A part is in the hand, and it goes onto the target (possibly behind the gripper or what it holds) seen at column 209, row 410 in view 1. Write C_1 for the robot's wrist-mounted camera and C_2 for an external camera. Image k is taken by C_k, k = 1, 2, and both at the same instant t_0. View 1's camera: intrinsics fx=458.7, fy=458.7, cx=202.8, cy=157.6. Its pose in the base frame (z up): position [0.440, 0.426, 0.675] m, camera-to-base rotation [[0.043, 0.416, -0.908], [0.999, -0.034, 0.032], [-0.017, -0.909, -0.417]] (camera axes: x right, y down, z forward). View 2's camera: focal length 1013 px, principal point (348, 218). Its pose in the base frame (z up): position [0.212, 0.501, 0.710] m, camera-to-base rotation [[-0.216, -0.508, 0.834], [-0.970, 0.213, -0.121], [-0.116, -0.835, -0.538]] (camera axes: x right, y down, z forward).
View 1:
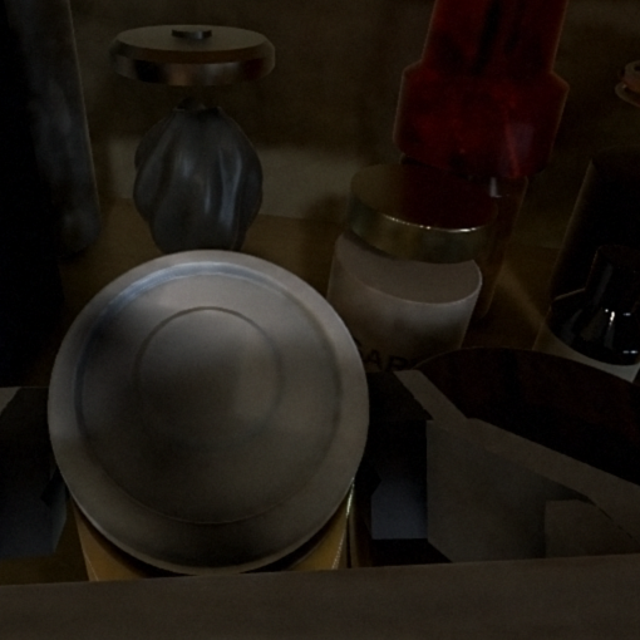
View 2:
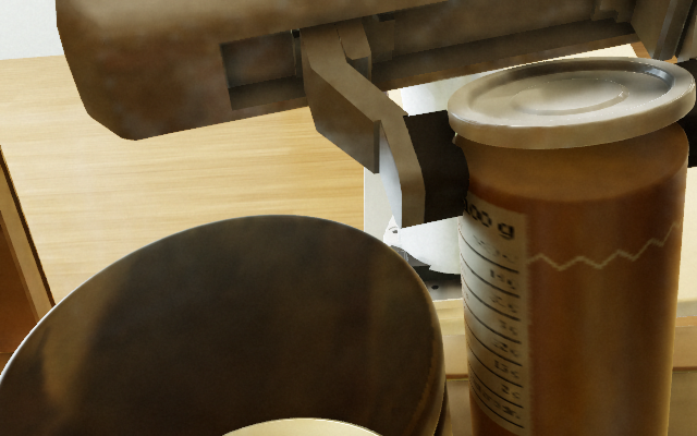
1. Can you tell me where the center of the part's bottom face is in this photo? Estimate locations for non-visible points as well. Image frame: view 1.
(207, 378)

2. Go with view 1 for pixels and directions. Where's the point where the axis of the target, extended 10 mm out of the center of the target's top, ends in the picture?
(208, 367)

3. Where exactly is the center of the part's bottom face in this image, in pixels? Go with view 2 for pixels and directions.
(568, 109)

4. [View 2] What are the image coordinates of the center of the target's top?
(567, 140)

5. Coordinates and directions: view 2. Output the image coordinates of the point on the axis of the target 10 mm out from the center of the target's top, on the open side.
(567, 97)

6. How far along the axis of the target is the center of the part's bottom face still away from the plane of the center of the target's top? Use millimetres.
7.4 mm

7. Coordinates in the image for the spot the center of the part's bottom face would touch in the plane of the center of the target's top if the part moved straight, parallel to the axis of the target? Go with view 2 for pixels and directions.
(568, 140)

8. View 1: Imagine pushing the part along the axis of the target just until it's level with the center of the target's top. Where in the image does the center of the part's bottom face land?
(208, 409)

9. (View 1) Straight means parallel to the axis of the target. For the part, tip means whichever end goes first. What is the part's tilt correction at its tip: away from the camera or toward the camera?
The tip needs 11° toward the camera.

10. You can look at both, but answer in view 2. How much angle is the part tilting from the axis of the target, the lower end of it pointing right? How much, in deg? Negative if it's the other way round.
4

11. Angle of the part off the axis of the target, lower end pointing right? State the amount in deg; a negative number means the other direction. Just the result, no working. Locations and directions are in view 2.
4
